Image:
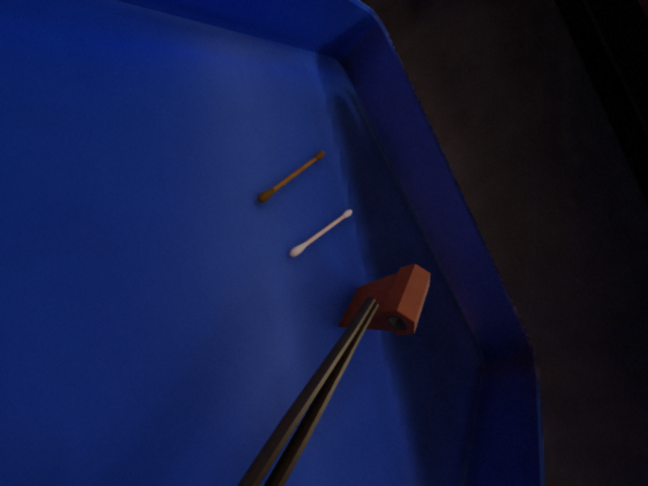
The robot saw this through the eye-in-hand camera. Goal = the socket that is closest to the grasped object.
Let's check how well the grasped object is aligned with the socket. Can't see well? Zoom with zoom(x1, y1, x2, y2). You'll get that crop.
zoom(290, 240, 430, 380)
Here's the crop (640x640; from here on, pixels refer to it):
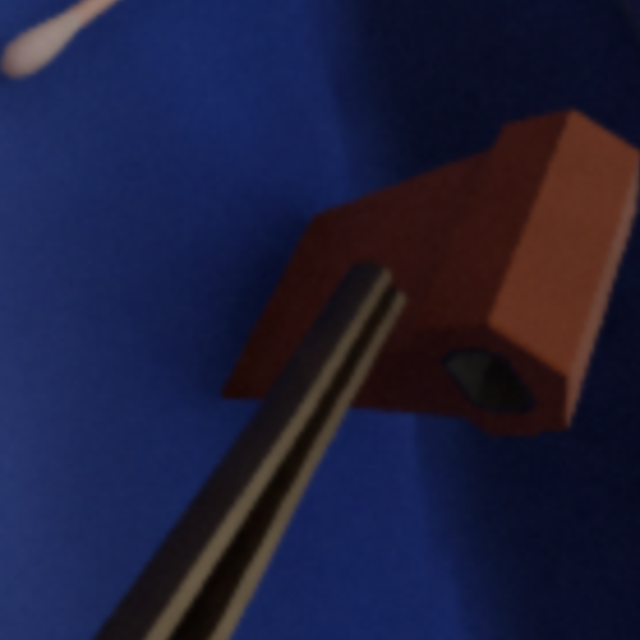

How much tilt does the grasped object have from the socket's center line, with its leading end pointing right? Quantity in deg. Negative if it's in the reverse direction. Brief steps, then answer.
Leading end at [377, 284]
30 mm back along its center line: [224, 539]
If it were straight, that would be at [246, 552]
The difference has a component of 24.9 px left
At about 12.59 px/mm, that's 24.9 / 12.59 = 2.0 mm
Its tail end leans asin(2.0 / 30) = 4° that way, so its leading end points right
Answer: 4

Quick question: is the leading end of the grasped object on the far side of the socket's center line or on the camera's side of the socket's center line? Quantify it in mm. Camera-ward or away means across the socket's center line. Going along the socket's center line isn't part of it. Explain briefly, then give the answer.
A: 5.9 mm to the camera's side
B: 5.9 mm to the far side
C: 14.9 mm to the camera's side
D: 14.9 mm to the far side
Leading end at [377, 284], socket at [488, 381]
Gap along the axis ≈ 6.0 mm
Pushed straight in, it lands at [398, 241]
Its miss has a component of 86.9 px towards the camera
Scale that way ≈ 5.85 px/mm
Offset = 86.9 / 5.85 = 14.9 mm
Answer: C

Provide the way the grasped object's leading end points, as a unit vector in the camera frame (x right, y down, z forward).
[0.54, -0.55, 0.64]
